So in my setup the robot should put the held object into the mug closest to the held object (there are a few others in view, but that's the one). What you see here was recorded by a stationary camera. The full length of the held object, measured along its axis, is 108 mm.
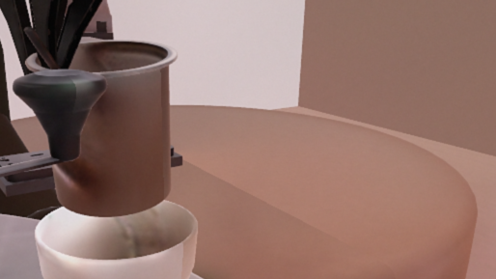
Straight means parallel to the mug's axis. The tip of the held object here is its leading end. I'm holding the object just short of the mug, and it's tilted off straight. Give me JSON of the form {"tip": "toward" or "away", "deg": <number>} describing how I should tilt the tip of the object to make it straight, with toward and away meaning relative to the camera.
{"tip": "toward", "deg": 7}
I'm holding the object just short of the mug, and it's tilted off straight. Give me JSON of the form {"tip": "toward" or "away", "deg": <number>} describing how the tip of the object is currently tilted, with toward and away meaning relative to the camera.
{"tip": "away", "deg": 7}
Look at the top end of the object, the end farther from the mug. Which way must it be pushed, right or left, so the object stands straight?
Right
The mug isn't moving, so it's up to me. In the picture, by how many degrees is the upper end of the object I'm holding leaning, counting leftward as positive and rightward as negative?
2°
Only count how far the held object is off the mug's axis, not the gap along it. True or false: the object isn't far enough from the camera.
False
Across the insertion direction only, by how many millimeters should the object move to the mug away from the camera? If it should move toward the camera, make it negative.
-4 mm
